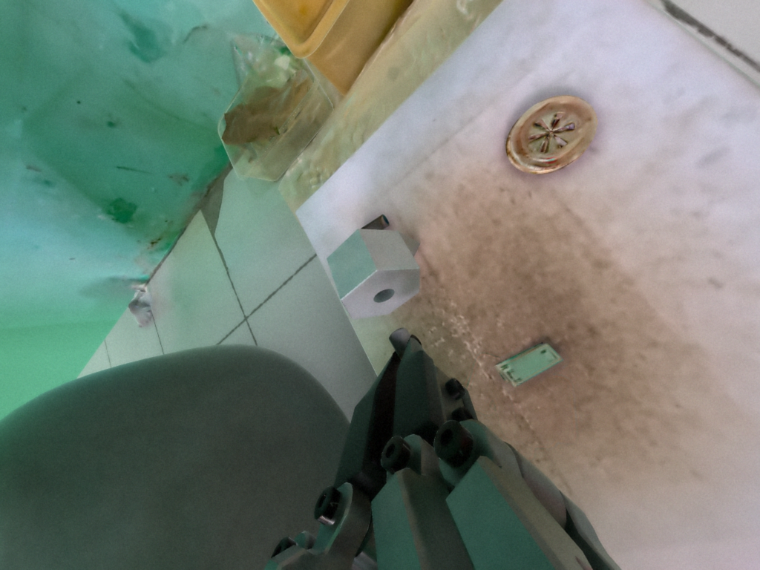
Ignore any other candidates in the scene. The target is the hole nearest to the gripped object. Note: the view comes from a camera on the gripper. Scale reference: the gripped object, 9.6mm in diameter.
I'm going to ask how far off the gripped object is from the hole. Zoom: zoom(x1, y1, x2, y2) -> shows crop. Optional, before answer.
zoom(340, 270, 440, 370)
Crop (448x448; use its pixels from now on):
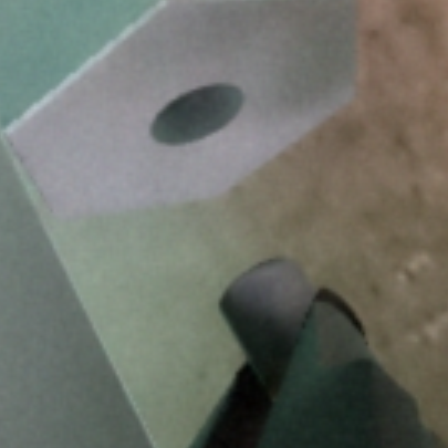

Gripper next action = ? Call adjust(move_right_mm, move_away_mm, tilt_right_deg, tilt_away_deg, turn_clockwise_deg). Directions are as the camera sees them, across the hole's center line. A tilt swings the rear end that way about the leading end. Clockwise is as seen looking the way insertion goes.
adjust(1.8, -0.7, -8, 3, 0)

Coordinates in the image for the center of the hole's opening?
(197, 115)

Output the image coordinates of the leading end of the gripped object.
(256, 284)

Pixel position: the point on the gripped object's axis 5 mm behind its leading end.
(282, 323)

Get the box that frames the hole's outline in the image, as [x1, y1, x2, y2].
[150, 83, 244, 144]

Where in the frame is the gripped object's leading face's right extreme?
(295, 259)

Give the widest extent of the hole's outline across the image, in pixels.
102

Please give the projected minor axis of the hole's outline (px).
48

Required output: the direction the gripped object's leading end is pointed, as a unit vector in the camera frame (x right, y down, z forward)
[-0.47, -0.68, 0.56]

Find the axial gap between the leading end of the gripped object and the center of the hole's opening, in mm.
20.7

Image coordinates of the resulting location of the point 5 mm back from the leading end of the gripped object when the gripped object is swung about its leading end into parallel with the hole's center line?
(276, 327)

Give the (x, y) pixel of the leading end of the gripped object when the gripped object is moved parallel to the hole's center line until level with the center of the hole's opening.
(184, 124)

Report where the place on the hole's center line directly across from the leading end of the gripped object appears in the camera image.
(271, 275)
